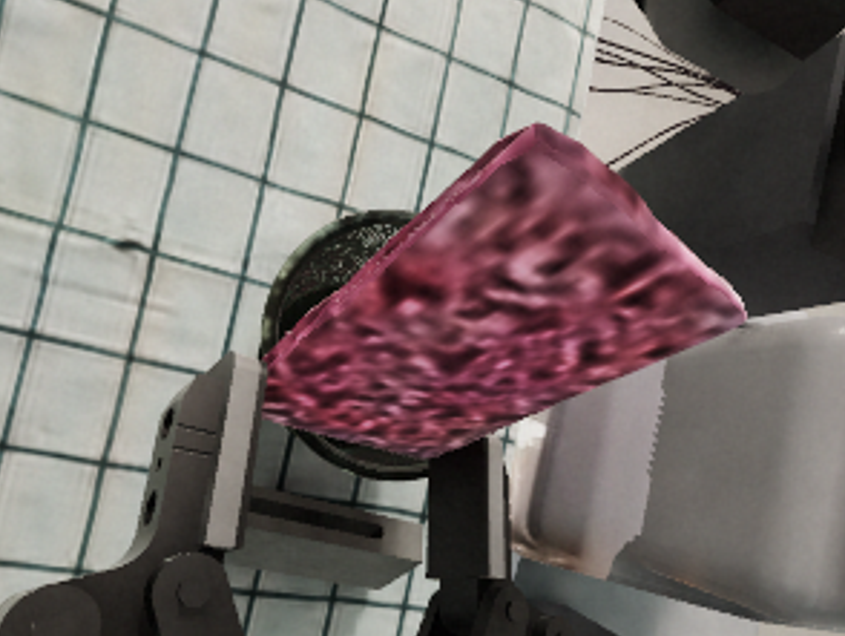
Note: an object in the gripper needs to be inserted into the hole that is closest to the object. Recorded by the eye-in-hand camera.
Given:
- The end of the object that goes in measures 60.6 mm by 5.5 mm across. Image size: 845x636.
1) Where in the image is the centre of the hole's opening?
[314, 518]

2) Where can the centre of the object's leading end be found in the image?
[337, 431]

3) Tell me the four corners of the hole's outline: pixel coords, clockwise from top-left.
[239, 493], [383, 525], [383, 540], [236, 509]

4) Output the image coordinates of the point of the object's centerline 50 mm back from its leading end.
[471, 351]

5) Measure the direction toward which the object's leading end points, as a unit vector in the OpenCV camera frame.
[-0.63, 0.34, 0.70]

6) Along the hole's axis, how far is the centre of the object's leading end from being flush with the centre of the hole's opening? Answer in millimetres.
87.2 mm

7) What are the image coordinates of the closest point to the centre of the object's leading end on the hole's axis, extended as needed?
[422, 408]

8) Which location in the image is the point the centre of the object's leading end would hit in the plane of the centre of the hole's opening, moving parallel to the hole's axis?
[245, 544]

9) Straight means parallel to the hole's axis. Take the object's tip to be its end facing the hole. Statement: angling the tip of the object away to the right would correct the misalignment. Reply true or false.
true

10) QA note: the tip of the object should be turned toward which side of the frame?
Right

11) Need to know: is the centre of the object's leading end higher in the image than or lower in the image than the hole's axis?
Lower

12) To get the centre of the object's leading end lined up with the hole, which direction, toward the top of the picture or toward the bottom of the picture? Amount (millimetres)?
Up, 15.9 mm

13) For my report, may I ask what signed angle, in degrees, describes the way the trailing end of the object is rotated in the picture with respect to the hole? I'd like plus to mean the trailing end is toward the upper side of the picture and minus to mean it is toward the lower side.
-7°

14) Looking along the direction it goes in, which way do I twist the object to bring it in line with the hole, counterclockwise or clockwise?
Twist it 7° clockwise.

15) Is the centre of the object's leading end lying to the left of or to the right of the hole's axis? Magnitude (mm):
Left, 25.1 mm

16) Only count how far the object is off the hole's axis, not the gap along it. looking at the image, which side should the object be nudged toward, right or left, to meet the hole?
right
